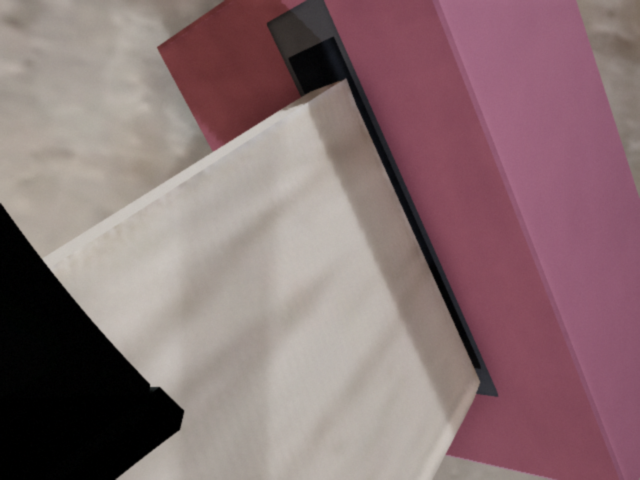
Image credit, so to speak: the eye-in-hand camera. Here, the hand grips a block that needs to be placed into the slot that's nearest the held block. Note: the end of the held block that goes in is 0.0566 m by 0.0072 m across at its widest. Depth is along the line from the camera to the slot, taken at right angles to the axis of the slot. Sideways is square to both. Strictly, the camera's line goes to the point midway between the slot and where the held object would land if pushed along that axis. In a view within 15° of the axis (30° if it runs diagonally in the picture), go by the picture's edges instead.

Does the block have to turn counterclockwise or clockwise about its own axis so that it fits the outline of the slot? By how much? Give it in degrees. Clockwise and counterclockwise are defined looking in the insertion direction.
counterclockwise, 1 degree

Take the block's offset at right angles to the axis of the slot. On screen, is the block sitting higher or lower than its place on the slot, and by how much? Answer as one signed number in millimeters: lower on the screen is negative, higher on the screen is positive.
-4 mm

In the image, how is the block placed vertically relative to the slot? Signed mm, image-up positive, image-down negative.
-4 mm

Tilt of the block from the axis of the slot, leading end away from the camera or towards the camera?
away

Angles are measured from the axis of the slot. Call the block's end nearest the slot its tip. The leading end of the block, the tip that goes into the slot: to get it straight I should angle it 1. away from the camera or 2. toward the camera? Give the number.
2
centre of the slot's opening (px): [389, 220]
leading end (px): [401, 246]
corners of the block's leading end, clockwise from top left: [310, 91], [346, 77], [481, 382], [445, 380]
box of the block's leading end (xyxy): [310, 77, 481, 382]
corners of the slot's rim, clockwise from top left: [287, 58], [333, 35], [482, 368], [433, 364]
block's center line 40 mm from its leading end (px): [248, 424]
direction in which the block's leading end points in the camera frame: [0.53, -0.51, 0.67]
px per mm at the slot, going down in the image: 6.1
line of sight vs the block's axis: 43 degrees
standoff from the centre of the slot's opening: 2 mm
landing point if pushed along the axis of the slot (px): [409, 238]
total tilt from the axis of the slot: 7 degrees
